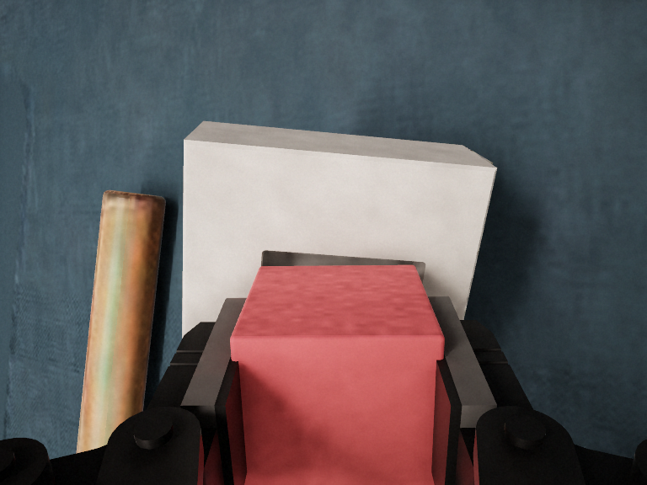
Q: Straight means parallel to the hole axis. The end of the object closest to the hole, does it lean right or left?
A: It leans right.

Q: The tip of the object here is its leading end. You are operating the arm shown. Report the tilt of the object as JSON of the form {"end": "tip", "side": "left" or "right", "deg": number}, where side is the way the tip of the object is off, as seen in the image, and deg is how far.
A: {"end": "tip", "side": "right", "deg": 4}

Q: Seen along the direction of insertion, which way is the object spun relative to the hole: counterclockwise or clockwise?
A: It's spun counterclockwise.

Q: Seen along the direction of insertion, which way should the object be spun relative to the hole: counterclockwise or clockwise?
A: It should be spun clockwise.

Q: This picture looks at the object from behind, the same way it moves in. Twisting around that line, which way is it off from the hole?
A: Counterclockwise.

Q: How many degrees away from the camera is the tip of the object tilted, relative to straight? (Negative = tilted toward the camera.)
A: 5°

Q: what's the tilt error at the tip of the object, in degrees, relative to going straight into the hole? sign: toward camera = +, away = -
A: -5°

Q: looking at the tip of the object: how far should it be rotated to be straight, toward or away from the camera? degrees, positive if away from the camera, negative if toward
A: -5°
